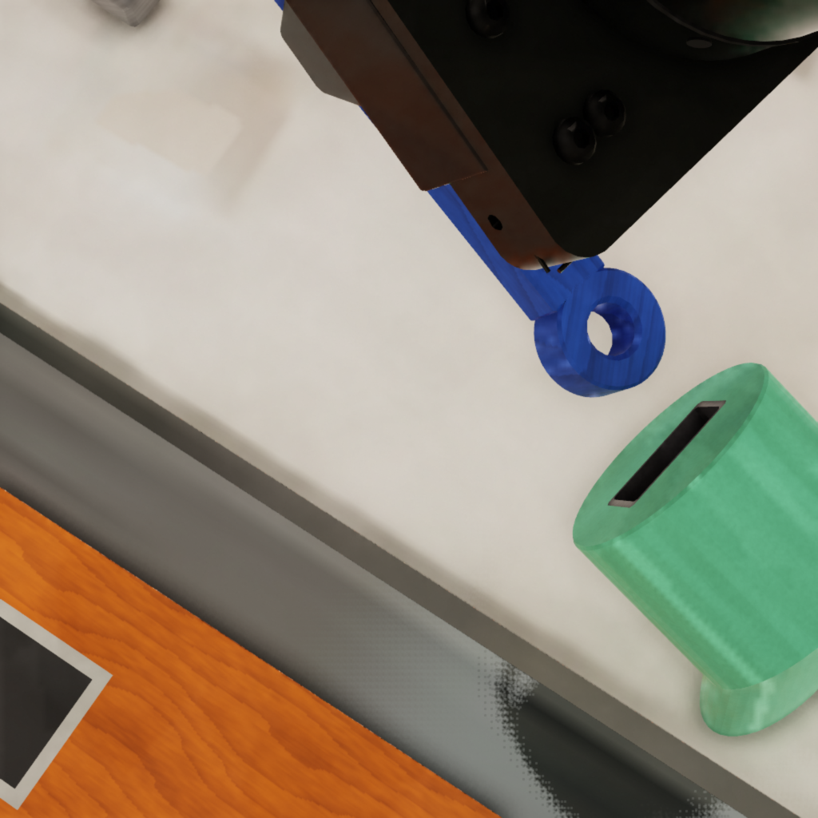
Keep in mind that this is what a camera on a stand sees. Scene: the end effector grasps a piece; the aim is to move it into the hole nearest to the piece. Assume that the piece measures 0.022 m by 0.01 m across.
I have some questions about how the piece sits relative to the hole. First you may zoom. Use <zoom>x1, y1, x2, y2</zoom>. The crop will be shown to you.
<zoom>490, 210, 770, 490</zoom>
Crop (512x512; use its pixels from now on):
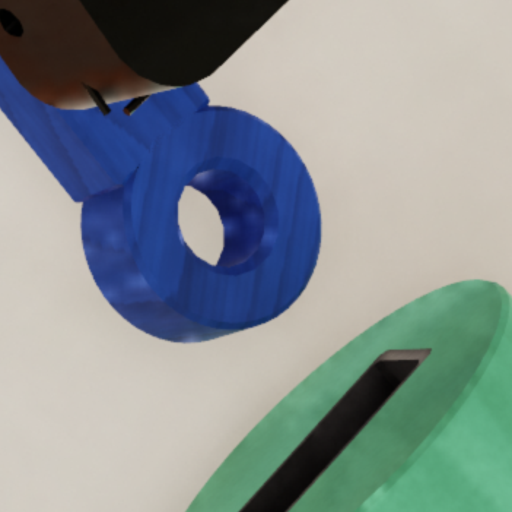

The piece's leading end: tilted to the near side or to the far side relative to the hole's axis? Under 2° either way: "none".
none

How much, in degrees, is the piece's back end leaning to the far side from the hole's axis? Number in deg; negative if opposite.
1

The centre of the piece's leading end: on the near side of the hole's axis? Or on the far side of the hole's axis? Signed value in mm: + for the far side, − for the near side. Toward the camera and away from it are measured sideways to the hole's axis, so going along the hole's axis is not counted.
12.7

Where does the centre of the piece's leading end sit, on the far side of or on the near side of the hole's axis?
far side

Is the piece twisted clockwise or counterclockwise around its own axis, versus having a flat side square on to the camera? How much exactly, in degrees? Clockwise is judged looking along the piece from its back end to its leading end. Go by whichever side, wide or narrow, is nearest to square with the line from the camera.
counterclockwise, 29°

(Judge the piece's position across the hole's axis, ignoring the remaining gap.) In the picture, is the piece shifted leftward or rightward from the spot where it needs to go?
It's shifted rightward.

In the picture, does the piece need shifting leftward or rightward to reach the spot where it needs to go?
It needs shifting leftward.

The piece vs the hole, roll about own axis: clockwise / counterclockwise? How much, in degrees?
counterclockwise, 12°

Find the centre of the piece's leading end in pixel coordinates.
(269, 311)

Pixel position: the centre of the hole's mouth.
(322, 445)

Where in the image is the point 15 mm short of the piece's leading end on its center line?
(176, 193)

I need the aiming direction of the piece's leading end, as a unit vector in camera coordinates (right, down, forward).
[0.63, 0.76, 0.16]

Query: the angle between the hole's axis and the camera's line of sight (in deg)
74°

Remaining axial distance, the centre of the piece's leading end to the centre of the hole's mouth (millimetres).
9.9 mm

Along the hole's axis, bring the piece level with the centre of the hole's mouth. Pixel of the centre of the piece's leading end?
(337, 381)

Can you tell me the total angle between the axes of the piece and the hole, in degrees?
5°
